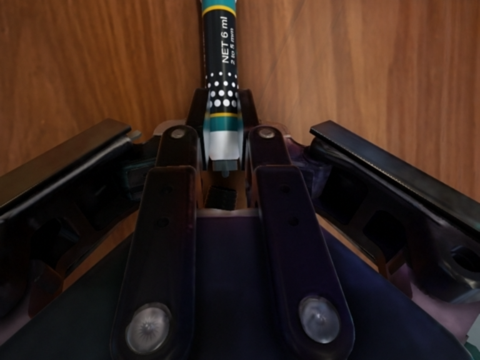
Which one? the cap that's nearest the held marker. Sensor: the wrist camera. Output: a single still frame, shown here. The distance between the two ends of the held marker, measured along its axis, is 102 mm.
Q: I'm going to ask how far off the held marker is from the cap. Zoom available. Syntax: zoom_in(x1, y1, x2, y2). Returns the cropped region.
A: zoom_in(160, 100, 300, 240)
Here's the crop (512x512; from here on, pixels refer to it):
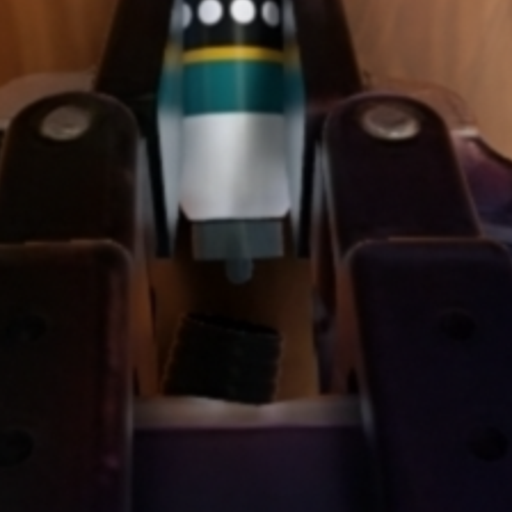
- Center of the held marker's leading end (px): (239, 283)
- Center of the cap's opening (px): (232, 324)
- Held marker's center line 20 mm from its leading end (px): (233, 142)
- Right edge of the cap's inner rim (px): (281, 333)
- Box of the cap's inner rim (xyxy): [184, 313, 280, 335]
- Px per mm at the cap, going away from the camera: 0.8
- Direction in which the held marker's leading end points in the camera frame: [0.04, 1.00, 0.07]
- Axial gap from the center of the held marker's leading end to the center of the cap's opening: 6 mm
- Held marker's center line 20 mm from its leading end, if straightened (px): (267, 145)
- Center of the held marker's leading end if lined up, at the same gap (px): (241, 283)
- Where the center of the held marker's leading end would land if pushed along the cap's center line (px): (231, 324)

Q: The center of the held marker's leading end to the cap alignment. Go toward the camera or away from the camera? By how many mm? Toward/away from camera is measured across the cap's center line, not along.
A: Hard to tell from this view: probably between 9 mm toward and 3 mm away. I'd look again from closer, or from another side.

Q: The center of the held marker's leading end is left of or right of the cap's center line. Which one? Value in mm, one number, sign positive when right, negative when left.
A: 0

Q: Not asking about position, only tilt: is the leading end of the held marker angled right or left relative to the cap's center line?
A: Right

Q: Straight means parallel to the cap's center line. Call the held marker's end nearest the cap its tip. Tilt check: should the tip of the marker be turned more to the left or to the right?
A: left
